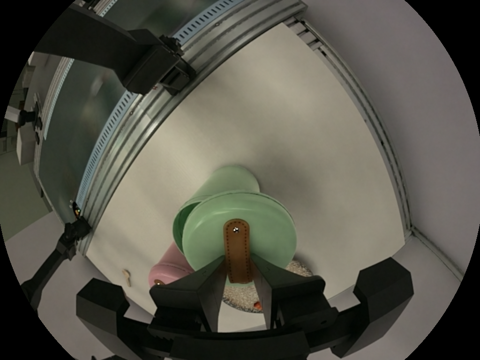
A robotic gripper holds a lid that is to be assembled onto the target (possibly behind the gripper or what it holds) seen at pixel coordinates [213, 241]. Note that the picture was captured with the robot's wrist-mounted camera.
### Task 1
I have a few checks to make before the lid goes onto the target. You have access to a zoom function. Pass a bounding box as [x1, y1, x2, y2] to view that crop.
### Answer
[120, 110, 350, 340]
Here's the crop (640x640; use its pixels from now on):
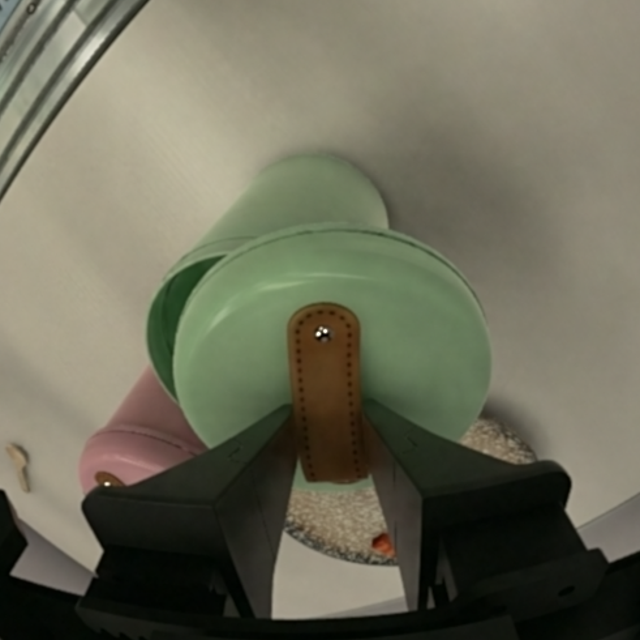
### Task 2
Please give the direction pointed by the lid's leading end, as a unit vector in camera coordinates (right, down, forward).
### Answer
[-0.03, -0.33, 0.94]
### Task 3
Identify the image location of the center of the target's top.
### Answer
[259, 365]
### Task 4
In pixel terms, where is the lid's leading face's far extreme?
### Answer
[301, 459]
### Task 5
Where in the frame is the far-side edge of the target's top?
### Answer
[242, 444]
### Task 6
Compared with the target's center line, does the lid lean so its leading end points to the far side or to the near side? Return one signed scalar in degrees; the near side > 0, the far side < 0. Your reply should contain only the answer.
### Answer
0
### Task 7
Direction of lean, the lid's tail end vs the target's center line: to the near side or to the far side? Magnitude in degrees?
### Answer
0°
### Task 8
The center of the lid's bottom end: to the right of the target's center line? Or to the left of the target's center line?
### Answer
right
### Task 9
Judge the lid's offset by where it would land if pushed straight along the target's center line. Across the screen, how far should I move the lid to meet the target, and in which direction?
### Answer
27.0 mm to the left
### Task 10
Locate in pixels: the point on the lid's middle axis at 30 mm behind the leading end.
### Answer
[336, 426]
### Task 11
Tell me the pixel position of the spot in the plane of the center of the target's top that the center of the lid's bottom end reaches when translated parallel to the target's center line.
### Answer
[336, 343]
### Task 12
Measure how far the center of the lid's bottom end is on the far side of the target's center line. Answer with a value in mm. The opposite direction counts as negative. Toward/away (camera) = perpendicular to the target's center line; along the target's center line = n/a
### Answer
-21.2
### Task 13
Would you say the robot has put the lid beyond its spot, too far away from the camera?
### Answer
No
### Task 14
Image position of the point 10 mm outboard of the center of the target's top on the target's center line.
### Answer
[253, 381]
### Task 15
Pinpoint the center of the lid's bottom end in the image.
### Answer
[333, 365]
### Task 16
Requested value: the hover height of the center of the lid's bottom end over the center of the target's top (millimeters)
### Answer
13.8 mm
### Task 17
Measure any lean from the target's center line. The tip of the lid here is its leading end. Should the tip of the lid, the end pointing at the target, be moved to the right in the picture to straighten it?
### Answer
Yes
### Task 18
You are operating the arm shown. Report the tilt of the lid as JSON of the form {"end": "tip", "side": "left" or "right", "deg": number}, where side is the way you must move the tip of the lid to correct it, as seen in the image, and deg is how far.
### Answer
{"end": "tip", "side": "right", "deg": 8}
